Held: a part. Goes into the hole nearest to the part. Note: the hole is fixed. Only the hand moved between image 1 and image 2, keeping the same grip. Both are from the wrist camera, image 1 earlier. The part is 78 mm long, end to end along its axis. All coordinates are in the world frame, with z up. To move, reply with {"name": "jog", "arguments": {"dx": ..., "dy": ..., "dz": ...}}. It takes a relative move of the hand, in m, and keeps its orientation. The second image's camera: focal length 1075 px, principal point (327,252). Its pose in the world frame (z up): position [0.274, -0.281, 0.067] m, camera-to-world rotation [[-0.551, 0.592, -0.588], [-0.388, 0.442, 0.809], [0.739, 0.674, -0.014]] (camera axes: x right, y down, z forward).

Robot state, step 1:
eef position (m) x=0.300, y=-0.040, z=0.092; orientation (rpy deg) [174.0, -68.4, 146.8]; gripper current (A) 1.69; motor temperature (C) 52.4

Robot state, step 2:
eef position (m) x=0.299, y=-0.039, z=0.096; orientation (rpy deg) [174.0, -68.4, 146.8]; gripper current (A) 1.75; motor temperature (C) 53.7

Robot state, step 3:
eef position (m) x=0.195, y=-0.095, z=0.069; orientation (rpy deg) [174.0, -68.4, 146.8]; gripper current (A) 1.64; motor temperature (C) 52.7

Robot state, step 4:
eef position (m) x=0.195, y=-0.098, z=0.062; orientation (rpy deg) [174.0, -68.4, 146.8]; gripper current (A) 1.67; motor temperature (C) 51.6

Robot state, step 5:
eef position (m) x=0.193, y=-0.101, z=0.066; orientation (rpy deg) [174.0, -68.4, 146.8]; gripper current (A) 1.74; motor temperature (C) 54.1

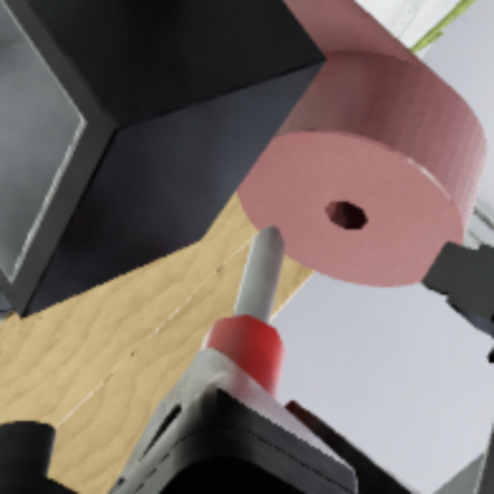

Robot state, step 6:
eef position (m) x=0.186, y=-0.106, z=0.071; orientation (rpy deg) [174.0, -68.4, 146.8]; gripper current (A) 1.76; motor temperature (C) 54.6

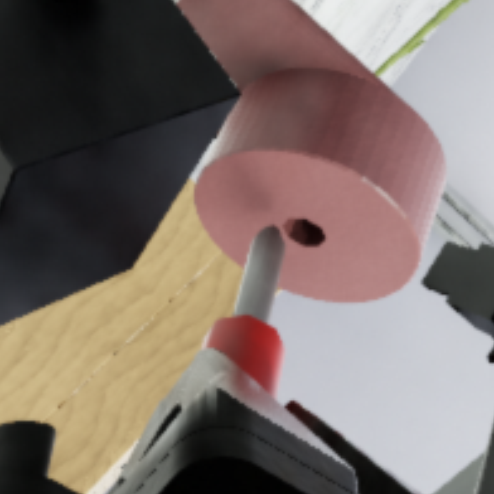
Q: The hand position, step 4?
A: x=0.195, y=-0.098, z=0.062
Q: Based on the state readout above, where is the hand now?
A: x=0.186, y=-0.106, z=0.071
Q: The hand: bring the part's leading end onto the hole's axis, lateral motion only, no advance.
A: {"name": "jog", "arguments": {"dx": -0.002, "dy": 0.002, "dz": 0.007}}
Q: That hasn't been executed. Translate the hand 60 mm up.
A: {"name": "jog", "arguments": {"dx": 0.000, "dy": 0.000, "dz": 0.060}}
